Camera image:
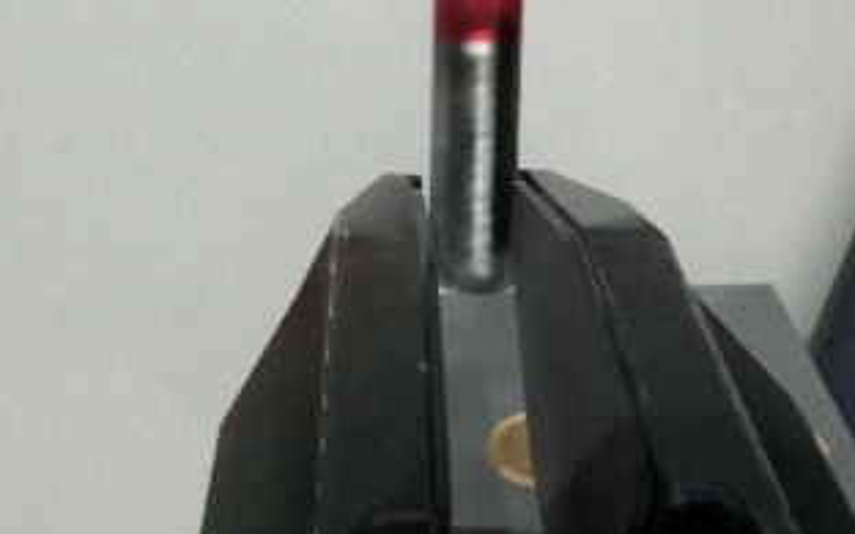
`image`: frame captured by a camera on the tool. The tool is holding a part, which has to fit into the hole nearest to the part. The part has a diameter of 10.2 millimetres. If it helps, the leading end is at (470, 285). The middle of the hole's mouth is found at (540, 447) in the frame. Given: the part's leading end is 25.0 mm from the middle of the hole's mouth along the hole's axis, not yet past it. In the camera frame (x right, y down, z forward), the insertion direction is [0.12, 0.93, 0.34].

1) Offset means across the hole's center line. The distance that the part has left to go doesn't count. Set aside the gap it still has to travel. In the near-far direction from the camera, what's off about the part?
It's too near the camera.
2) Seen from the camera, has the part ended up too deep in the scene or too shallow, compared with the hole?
Too shallow
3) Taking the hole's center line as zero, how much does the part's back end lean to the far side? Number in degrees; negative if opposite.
14
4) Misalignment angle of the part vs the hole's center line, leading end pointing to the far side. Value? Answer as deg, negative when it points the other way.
-14
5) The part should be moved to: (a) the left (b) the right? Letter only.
b
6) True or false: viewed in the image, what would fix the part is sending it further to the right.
True
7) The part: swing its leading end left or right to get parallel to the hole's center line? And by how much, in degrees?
right, 6°
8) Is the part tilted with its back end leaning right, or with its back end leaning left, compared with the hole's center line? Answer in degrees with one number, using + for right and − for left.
6
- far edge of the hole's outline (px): (536, 417)
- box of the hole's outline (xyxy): [495, 417, 585, 479]
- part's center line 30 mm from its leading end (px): (477, 31)
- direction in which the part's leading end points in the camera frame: [-0.01, 0.99, 0.12]
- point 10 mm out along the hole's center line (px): (535, 382)
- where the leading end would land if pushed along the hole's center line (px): (486, 454)
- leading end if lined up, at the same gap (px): (528, 277)
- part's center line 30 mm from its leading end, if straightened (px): (448, 42)
